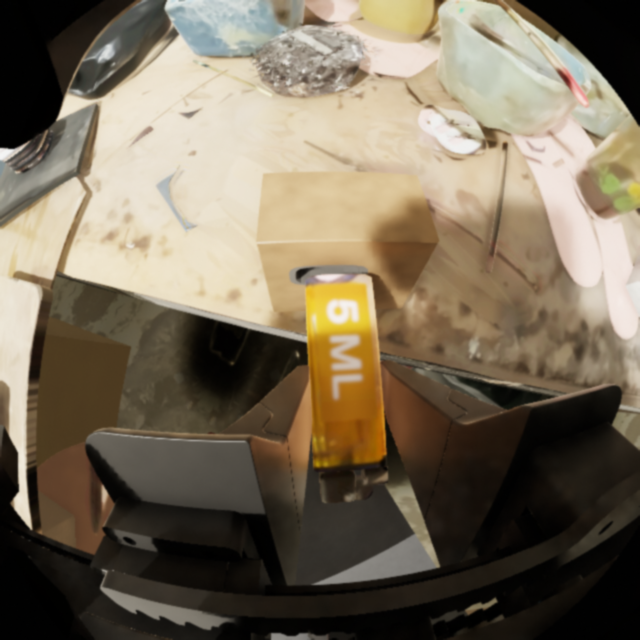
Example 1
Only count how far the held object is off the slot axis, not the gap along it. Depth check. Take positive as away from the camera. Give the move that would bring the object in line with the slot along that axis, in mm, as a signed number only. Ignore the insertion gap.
+6.1

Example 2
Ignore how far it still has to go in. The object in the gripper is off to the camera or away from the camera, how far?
To the camera, 6.1 mm.

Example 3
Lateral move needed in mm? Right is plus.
-3.7 mm

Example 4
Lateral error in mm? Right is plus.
3.7 mm

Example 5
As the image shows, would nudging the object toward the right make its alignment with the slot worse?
Yes

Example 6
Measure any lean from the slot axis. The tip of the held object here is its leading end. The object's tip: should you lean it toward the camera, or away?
away
